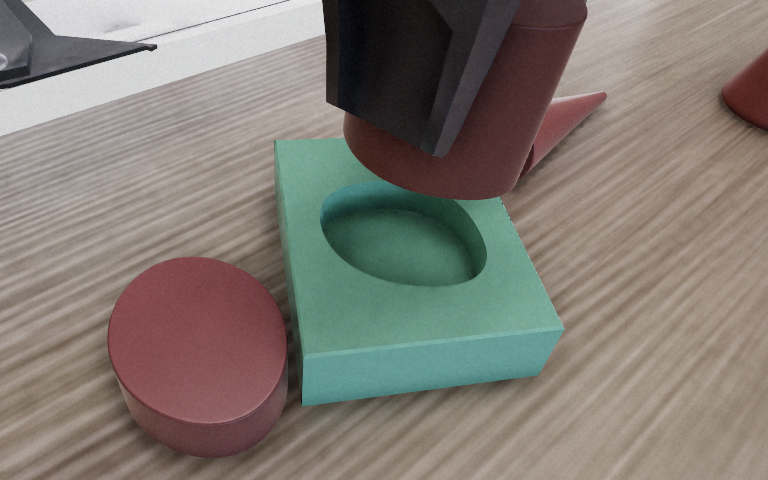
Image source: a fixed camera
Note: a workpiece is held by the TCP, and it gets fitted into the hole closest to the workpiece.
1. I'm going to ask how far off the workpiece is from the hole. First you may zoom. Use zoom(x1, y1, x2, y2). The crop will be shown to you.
zoom(250, 0, 580, 330)
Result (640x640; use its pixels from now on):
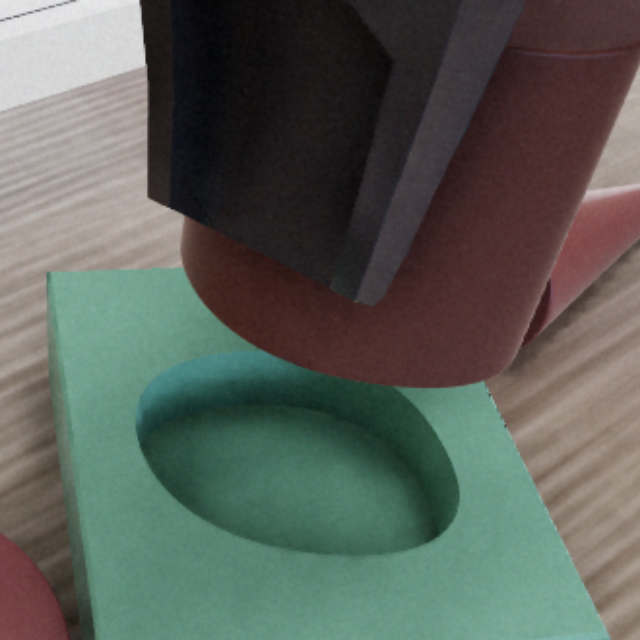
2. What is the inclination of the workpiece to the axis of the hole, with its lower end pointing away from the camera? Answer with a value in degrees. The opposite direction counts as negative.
2
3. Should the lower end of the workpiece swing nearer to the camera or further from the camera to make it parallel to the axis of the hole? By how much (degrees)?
2 degrees nearer
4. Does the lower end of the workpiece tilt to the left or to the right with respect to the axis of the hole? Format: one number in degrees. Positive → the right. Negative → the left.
-3
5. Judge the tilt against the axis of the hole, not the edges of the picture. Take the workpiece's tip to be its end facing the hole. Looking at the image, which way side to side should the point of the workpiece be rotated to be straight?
Right
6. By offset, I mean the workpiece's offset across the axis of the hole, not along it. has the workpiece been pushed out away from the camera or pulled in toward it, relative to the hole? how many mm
pushed out away from the camera, 6.0 mm
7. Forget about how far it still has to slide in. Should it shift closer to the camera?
Yes
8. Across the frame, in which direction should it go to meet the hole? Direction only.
left
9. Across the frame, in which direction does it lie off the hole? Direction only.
right
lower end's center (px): (345, 289)
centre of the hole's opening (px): (295, 446)
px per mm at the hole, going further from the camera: 5.6
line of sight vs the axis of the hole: 45 degrees
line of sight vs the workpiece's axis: 52 degrees
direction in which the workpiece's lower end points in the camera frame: [-0.17, 0.65, 0.74]
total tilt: 4 degrees
